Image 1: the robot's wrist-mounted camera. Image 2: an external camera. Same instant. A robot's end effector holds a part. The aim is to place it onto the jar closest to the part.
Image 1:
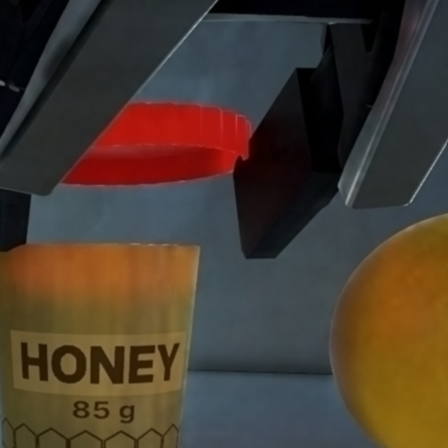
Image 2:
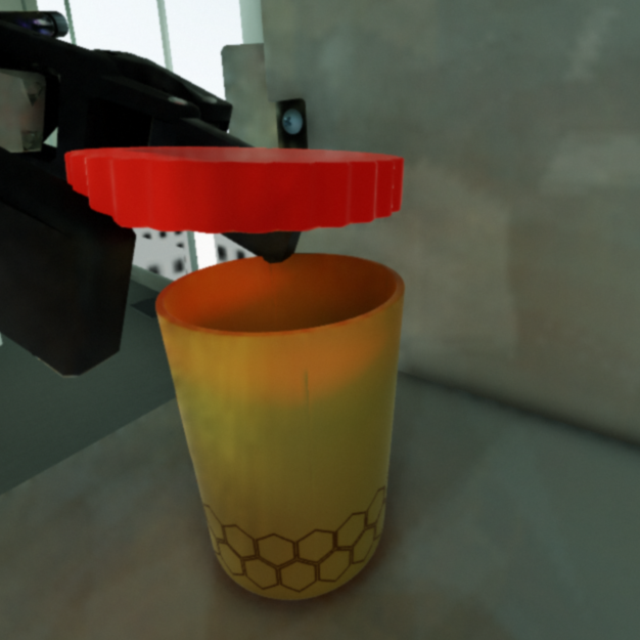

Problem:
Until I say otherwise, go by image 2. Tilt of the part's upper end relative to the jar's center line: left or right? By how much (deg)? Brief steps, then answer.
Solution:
Lower end at (247, 200)
10 mm back along its center line: (246, 137)
If it were straight, that would be at (241, 137)
The difference has a component of 4.1 px right
At about 6.37 px/mm, that's 4.1 / 6.37 = 0.6 mm
Its upper end leans asin(0.6 / 10) = 3° that way, so its lower end points left
So: 3° right
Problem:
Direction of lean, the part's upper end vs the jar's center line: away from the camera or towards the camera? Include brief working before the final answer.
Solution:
If it were straight, the part would be seen about 83° from end-on
It's seen about 81° from end-on
Its upper end leans 83 - 81 = 2° towards the camera, so its lower end points away from the camera
So: Towards
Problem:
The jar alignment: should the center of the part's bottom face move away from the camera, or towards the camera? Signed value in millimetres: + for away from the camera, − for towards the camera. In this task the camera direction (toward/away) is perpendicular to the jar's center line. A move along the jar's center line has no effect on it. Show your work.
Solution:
Image 2: lower end at (247, 200), jar at (282, 282)
Image 1: lower end at (128, 168), jar at (92, 245)
Let g be the gap along the axis, d the offset away from image 2's camera, and s the offset to the right in image 2
s ≈ -5.1 mm
In image 2 it looks 14.0 mm out along the axis: 0.95 g + 0.31 d + 0.01 s = 14.0
In image 1 it looks 7.4 mm across the axis (right is positive): -0.74 d - 0.67 s = 7.4
Solving: g = 16.5 mm, d = -5.4 mm
So: 5.4
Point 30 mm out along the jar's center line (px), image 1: (94, 105)
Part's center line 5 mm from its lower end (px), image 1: (128, 144)
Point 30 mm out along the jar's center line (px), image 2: (271, 116)
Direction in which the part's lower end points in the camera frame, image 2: [-0.02, 0.97, 0.25]
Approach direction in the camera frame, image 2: [0.04, 0.97, 0.23]
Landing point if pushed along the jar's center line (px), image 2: (255, 295)
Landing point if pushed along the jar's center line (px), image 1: (127, 245)
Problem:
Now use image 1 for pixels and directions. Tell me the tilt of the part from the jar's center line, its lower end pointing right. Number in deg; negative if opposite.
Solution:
1
